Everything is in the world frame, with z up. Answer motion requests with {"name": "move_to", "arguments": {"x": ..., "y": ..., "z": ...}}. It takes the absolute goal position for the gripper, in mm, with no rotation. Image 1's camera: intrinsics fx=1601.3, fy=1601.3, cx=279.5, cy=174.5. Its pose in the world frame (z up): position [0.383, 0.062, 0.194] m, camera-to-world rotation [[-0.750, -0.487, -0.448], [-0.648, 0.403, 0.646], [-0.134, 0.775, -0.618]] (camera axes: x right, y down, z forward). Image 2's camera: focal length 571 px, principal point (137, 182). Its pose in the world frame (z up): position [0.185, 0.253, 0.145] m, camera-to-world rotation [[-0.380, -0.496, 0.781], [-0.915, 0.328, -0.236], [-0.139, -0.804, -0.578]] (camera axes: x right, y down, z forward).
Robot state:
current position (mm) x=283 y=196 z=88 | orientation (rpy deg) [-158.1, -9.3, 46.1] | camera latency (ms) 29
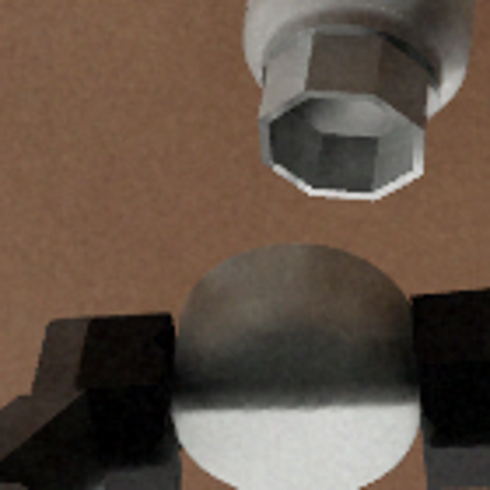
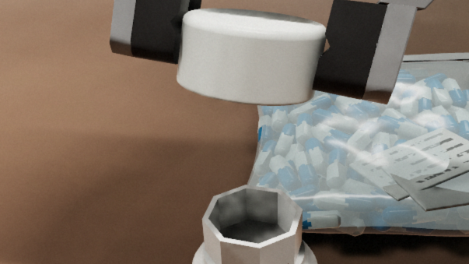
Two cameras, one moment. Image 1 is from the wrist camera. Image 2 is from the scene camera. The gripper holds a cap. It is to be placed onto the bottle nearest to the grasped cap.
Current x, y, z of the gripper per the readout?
x=283 y=196 z=88
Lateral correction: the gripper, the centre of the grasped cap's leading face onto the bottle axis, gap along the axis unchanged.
{"name": "move_to", "arguments": {"x": 280, "y": 197, "z": 88}}
